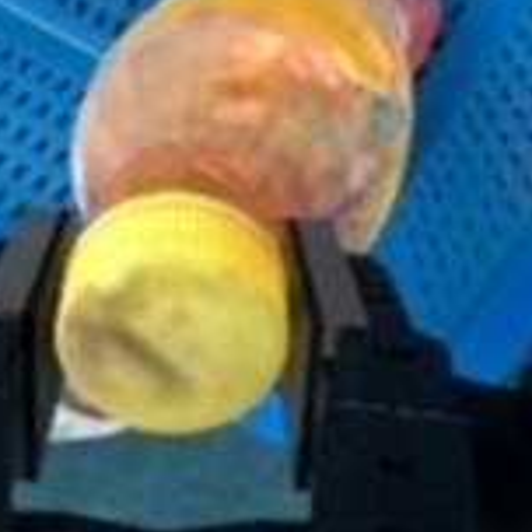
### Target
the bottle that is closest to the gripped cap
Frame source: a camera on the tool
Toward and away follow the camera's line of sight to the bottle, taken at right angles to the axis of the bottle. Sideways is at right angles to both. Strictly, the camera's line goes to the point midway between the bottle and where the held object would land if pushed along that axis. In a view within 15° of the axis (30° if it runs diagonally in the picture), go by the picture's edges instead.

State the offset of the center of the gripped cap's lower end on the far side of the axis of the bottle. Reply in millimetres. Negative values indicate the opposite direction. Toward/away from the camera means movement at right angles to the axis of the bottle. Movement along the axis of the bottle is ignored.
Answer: -7.9
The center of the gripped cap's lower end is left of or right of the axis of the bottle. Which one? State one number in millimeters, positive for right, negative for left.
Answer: 2.4
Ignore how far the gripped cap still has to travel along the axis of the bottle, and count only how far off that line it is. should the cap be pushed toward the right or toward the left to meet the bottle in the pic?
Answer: toward the left
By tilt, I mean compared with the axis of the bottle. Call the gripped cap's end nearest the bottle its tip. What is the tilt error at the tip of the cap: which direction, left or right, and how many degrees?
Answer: Left, 14°
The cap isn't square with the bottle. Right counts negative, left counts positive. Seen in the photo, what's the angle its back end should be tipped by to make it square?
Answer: 14°
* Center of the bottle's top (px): (172,260)
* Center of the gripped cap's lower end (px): (175,289)
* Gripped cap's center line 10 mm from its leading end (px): (174,331)
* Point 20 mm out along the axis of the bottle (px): (140,318)
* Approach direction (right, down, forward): [0.21, -0.41, 0.89]
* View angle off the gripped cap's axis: 33°
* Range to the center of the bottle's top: 17.5 cm
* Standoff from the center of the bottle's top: 21.5 mm
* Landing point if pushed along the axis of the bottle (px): (207,228)
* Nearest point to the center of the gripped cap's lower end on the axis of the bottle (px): (137,323)
